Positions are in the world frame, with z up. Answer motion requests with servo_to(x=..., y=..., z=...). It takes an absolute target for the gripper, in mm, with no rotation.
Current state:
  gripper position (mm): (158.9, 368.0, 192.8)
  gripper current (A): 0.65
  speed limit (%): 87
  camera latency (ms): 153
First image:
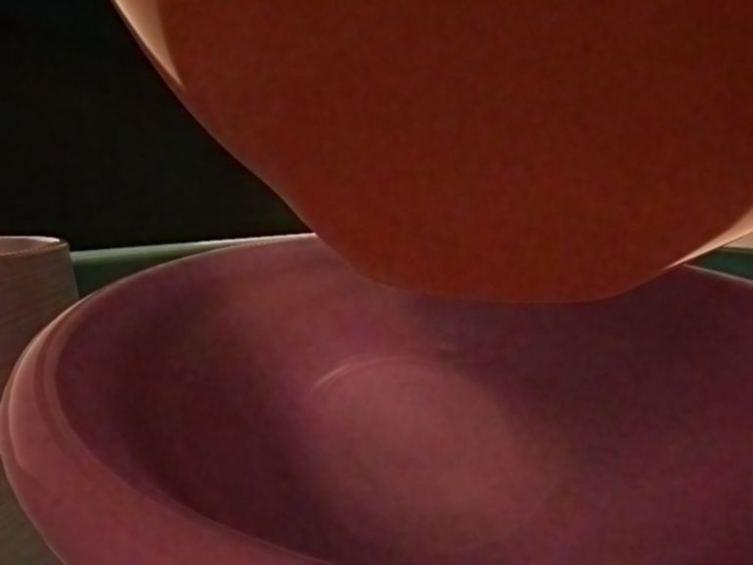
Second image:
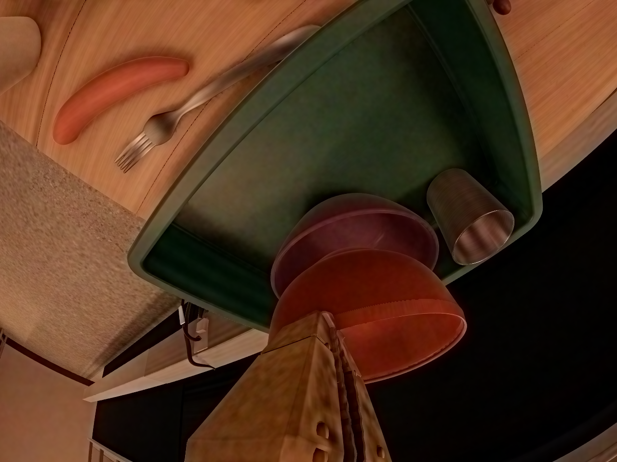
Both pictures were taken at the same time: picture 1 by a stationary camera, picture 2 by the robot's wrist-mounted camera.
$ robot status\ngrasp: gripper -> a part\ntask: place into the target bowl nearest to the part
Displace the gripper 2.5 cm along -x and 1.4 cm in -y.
servo_to(x=133.9, y=354.0, z=192.8)
